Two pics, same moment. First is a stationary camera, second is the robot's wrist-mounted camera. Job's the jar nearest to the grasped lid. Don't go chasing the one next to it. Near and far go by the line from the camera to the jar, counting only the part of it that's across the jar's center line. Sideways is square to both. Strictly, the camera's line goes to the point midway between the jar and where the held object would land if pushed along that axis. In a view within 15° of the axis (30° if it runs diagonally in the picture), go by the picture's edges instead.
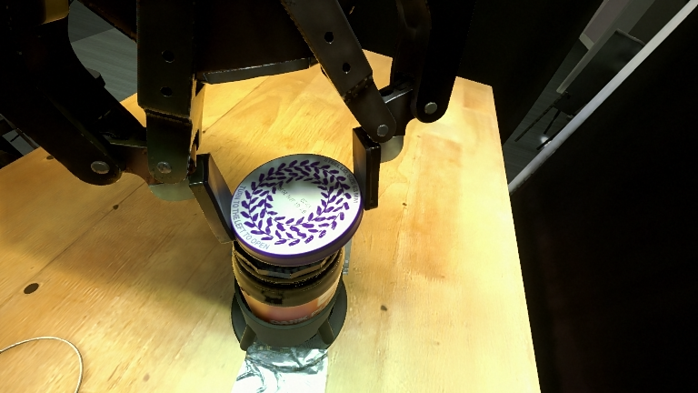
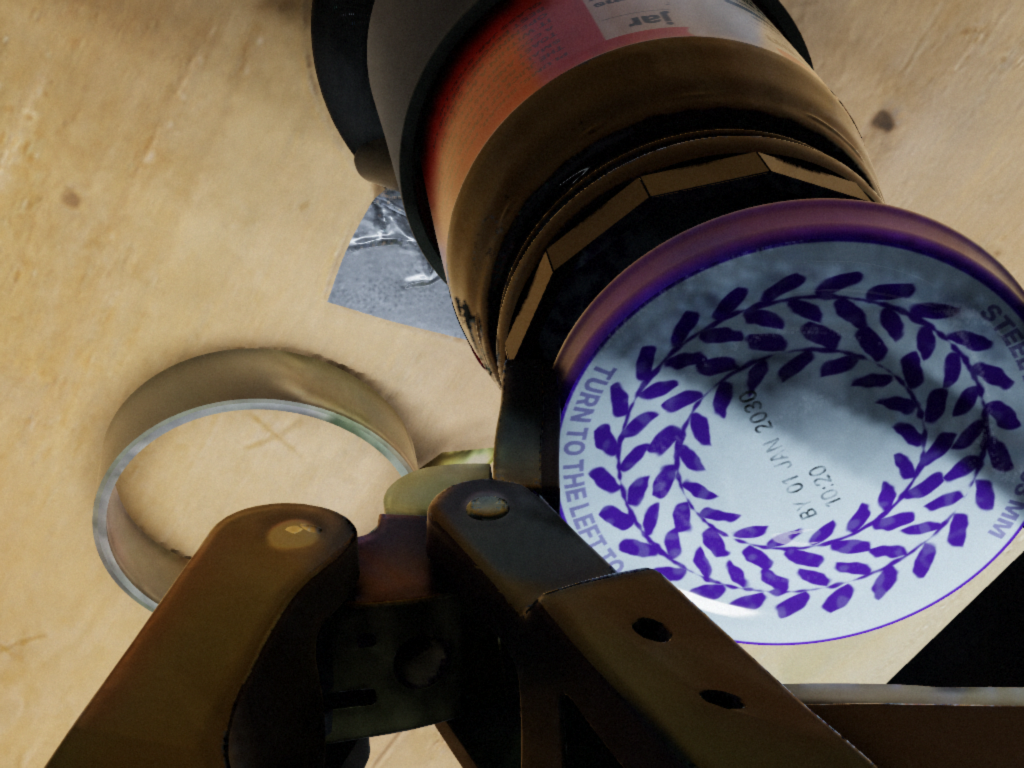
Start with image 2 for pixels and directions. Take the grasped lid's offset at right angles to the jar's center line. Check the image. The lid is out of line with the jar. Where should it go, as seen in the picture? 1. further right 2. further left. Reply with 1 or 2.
2
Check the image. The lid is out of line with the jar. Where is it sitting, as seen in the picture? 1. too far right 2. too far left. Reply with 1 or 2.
1
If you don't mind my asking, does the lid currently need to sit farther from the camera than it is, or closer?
closer
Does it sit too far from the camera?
Yes.
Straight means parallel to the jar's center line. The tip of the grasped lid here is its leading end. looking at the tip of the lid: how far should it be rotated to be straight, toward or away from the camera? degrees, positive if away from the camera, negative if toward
-7°
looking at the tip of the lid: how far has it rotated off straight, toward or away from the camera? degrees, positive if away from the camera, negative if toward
+7°
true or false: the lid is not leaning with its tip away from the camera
false
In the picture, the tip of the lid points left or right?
right
